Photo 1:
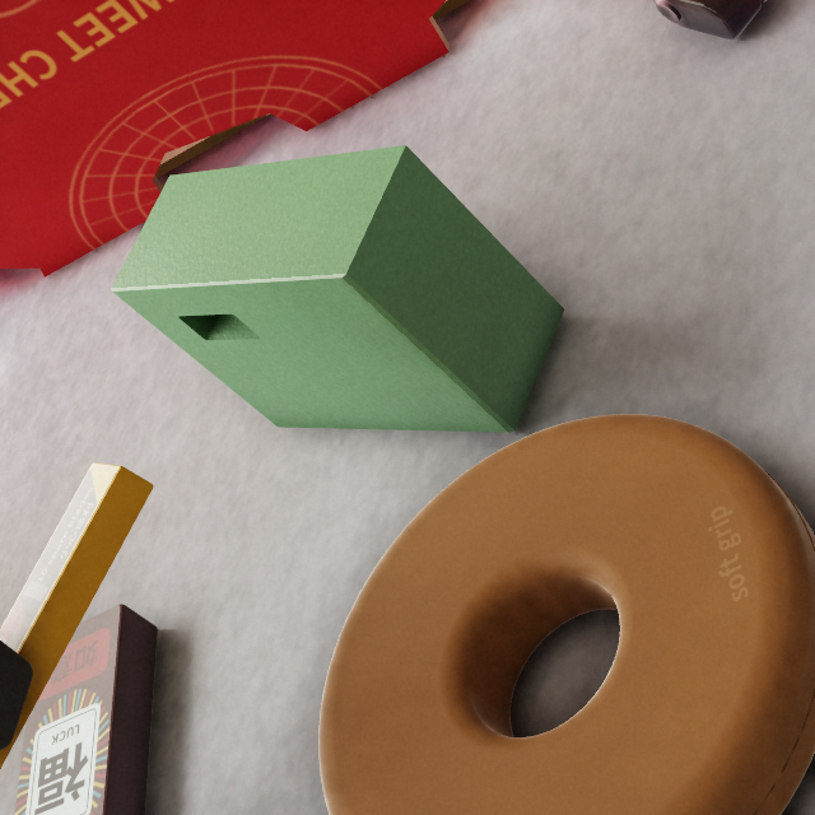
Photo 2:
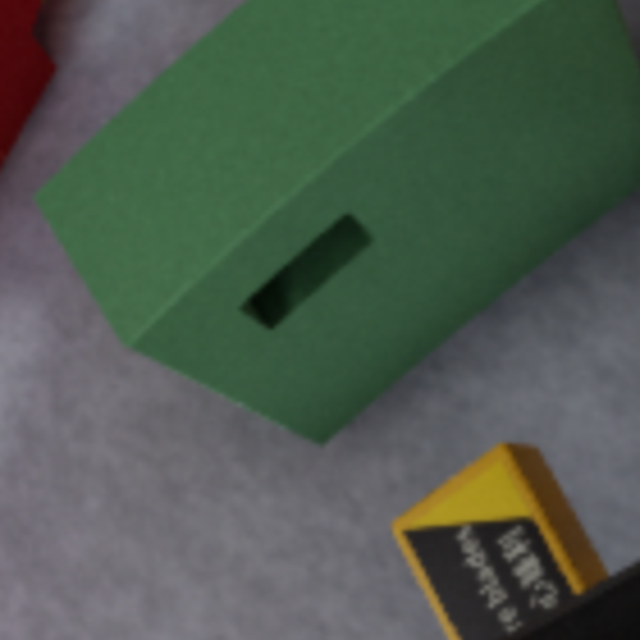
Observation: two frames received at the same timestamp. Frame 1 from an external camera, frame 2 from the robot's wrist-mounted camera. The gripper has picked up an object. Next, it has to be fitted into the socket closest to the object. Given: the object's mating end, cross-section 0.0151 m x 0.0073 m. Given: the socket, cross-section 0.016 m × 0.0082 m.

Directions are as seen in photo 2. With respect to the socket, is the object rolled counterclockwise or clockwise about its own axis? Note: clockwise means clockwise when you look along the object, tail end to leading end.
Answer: Counterclockwise
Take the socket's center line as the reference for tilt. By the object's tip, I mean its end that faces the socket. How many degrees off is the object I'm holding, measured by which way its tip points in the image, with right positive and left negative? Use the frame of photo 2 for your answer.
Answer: 8°
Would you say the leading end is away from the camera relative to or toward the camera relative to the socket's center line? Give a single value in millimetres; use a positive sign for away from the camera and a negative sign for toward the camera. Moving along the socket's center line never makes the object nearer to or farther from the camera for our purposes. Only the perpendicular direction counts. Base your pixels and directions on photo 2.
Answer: -4.7
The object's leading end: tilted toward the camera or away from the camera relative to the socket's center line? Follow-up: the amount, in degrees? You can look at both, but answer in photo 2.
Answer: Toward, 4°
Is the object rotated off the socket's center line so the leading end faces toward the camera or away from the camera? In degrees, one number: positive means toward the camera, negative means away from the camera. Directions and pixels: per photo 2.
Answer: 4
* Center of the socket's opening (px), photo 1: [218, 327]
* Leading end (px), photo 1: [123, 472]
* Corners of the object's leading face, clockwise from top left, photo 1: [92, 460], [121, 464], [156, 485], [125, 480]
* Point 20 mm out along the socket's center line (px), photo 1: [173, 420]
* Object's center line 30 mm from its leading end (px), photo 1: [39, 625]
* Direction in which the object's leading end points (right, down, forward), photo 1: [0.44, -0.87, 0.23]
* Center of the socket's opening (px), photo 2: [307, 272]
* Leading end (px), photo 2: [461, 482]
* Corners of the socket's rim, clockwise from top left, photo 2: [237, 308], [348, 211], [376, 238], [270, 330]
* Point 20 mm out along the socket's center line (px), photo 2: [401, 397]
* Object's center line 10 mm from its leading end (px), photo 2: [509, 570]
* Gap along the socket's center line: 33.7 mm
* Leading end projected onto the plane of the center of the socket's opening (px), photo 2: [291, 255]
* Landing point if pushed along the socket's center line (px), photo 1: [202, 313]
